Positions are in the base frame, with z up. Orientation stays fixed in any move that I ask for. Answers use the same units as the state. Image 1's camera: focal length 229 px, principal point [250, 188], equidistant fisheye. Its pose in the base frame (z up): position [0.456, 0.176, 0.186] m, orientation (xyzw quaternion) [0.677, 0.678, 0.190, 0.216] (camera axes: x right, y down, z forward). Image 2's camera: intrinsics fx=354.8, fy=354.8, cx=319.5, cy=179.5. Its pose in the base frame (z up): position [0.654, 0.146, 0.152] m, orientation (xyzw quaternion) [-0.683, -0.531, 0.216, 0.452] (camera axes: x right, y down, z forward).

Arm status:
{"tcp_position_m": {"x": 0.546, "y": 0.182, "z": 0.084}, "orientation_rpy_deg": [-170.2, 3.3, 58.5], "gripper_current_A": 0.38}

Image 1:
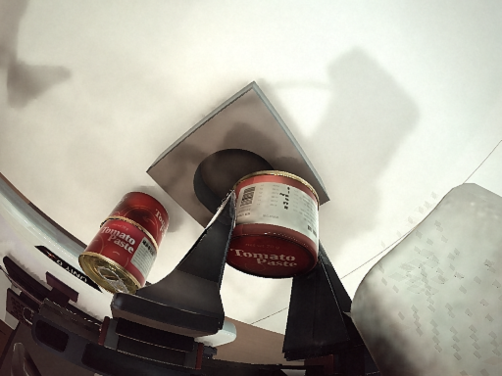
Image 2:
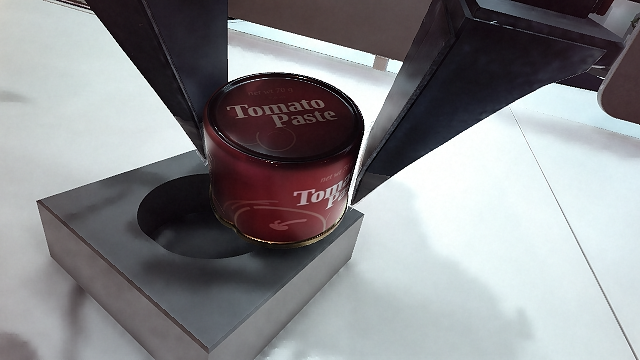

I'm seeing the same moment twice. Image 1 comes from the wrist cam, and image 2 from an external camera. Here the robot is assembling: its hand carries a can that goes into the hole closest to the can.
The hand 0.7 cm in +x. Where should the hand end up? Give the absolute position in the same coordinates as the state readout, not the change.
{"x": 0.553, "y": 0.182, "z": 0.084}

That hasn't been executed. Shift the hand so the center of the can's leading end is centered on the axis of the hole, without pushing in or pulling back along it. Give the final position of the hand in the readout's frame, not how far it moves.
{"x": 0.542, "y": 0.158, "z": 0.084}
